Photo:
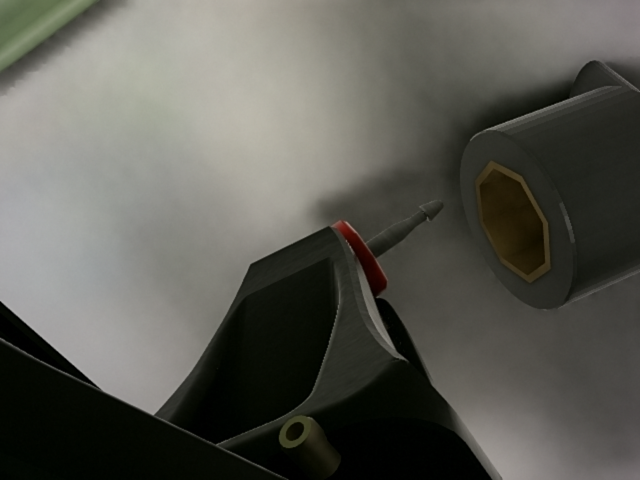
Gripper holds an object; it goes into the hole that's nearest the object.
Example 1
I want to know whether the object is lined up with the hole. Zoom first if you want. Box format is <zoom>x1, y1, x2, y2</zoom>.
<zoom>300, 90, 590, 380</zoom>
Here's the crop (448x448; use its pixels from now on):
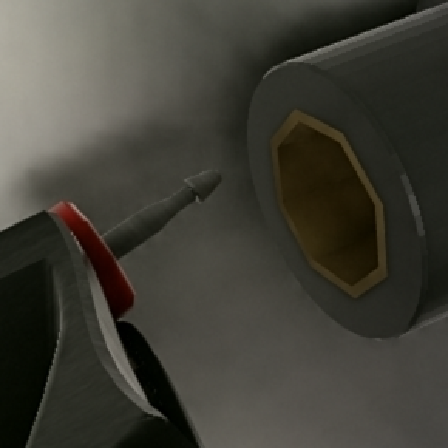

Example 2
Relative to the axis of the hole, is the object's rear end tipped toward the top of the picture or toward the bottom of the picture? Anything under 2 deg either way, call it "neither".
down

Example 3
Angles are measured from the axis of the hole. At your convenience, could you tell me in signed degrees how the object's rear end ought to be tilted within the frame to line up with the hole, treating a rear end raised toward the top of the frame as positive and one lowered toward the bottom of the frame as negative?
+12°

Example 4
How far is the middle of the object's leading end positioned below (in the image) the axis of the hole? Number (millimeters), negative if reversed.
-9.0

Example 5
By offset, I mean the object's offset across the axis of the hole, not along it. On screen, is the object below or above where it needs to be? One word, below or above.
above

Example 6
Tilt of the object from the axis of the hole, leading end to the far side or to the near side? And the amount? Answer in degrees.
near side, 10 deg

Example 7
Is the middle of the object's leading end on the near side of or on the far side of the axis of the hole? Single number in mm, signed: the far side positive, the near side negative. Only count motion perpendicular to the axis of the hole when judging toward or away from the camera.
13.8

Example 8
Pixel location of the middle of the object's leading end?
(218, 174)

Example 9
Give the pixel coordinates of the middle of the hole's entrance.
(325, 204)

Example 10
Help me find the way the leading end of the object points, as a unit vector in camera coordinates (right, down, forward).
[0.83, -0.56, 0.07]

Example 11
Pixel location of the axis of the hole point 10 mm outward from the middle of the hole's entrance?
(258, 231)

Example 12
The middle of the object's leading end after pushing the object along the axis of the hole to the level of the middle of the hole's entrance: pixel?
(256, 159)

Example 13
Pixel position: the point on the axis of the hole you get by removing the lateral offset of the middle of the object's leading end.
(285, 220)

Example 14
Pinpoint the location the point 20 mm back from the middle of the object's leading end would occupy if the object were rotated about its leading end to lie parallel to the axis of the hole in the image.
(90, 224)
